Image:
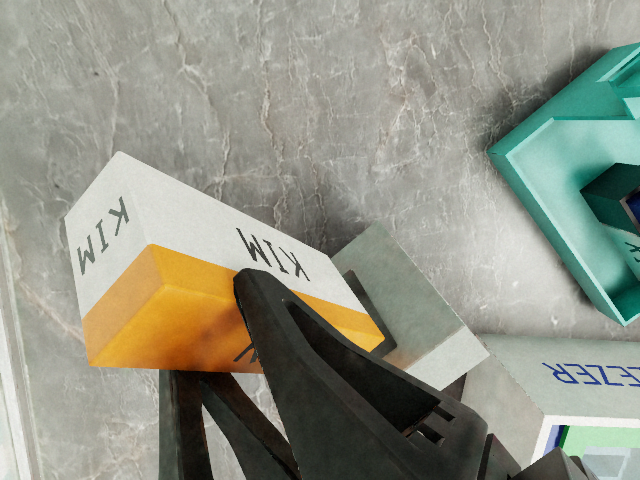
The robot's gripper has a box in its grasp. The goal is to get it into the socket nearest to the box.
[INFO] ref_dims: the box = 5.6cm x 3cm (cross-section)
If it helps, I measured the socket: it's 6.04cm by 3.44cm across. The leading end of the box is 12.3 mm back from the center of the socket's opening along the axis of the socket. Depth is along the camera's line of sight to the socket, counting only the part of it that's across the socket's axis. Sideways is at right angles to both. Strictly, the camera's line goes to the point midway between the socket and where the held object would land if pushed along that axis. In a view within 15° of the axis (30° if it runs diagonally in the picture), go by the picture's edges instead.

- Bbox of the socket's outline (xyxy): [306, 268, 398, 389]

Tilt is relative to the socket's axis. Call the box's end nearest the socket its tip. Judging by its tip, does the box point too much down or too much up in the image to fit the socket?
up

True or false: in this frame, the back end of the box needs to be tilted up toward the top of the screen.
True
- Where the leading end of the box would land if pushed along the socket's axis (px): (346, 323)

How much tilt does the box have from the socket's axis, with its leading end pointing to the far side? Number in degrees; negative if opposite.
15.3

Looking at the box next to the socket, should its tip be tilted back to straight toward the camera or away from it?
Its tip should be tilted back toward the camera.
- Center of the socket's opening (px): (346, 322)
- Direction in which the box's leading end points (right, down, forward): [0.54, 0.29, 0.79]
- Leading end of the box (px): (333, 312)
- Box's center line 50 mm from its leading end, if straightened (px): (267, 260)
